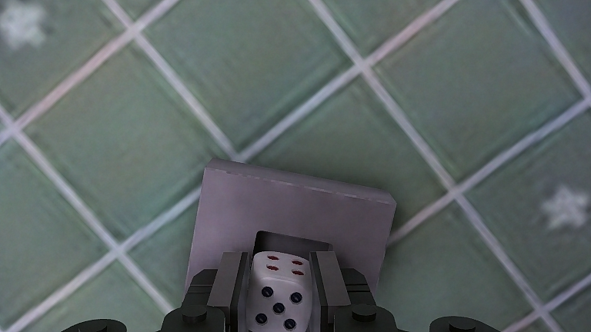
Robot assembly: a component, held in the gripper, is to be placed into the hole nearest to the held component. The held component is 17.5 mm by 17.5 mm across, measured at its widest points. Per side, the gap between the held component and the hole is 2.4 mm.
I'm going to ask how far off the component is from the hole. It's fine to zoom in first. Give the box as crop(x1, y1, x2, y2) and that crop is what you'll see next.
crop(190, 162, 360, 332)
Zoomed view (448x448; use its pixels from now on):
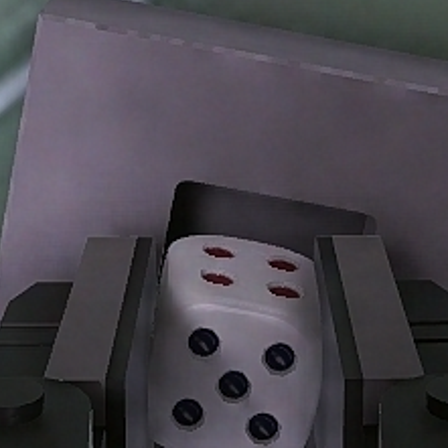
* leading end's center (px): (234, 311)
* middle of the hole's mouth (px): (258, 293)
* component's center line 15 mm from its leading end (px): (233, 374)
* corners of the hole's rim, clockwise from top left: (176, 178), (379, 215), (338, 405), (140, 369)
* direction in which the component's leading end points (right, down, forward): [-0.02, -0.23, 0.97]
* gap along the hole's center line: 1.2 mm
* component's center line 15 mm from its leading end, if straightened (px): (230, 368)
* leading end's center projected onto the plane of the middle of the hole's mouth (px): (234, 307)
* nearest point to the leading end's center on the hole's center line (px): (258, 297)
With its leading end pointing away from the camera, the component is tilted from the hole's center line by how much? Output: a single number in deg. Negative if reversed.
-2.7
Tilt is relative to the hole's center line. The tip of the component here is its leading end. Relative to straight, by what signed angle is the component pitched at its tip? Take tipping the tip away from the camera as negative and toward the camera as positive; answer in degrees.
+2.7°
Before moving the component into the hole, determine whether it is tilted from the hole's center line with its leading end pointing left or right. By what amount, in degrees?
left, 1.2°
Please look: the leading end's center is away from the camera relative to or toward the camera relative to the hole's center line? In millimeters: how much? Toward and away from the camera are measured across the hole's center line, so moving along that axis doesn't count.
away, 1.7 mm
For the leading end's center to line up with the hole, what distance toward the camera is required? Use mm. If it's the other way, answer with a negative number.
1.7
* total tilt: 3.0°
